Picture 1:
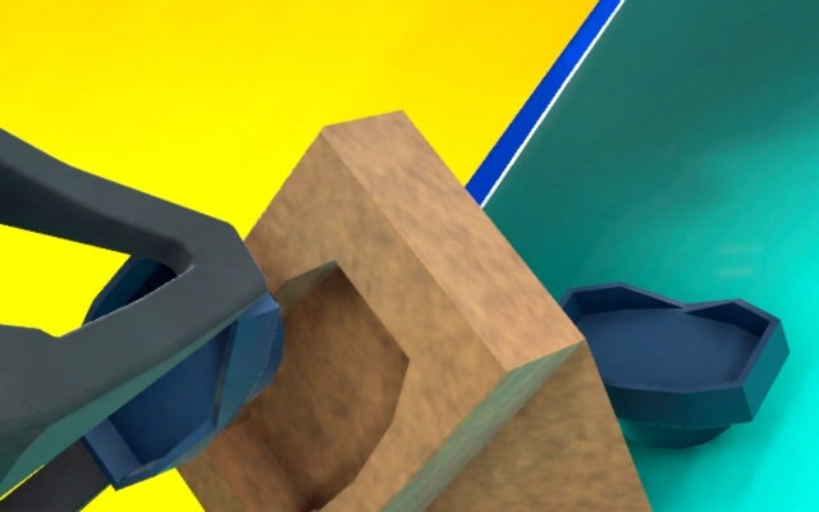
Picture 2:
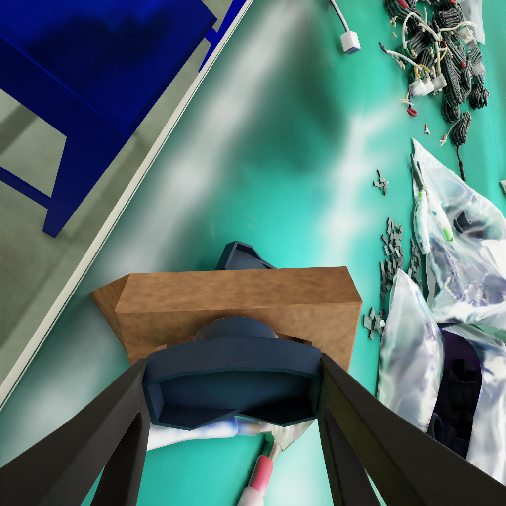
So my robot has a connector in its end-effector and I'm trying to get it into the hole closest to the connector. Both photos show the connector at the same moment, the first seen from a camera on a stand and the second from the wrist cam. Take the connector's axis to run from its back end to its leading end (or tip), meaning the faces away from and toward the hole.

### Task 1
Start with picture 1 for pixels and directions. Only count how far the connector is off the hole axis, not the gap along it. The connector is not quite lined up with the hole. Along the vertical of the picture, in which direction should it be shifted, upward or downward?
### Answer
Downward
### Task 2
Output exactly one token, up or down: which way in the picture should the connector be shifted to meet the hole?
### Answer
down
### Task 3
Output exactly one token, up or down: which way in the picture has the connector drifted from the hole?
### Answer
up
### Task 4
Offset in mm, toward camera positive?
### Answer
-5.9 mm
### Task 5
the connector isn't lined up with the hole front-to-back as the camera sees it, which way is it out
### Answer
back, away from the camera
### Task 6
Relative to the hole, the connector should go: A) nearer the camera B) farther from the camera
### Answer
A
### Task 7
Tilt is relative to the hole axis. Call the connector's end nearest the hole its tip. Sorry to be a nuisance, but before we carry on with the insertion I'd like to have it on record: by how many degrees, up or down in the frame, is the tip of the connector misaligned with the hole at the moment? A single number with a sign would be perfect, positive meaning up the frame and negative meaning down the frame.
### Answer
+2°
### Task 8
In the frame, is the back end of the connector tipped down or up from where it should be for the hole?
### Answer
down
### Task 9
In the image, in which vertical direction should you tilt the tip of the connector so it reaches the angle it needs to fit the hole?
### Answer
Down
